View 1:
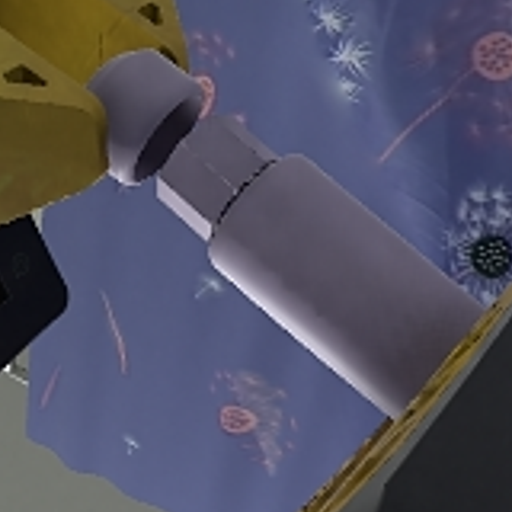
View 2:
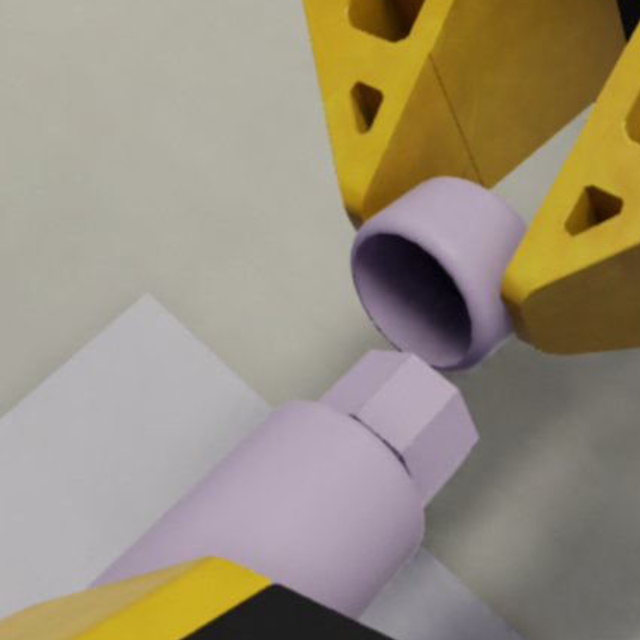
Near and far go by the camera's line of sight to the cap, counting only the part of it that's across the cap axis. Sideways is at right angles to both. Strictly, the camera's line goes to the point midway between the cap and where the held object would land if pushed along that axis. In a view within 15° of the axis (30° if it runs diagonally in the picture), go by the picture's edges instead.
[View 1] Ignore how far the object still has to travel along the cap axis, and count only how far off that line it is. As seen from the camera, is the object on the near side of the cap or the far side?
near

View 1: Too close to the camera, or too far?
Too close.

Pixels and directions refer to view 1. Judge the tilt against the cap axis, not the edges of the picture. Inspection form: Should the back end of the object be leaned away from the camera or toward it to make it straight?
The back end should be leaned 5.1° away from the camera.

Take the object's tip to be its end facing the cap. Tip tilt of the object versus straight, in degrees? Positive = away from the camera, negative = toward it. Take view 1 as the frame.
+5.1°

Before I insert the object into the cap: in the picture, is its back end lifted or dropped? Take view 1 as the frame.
Dropped
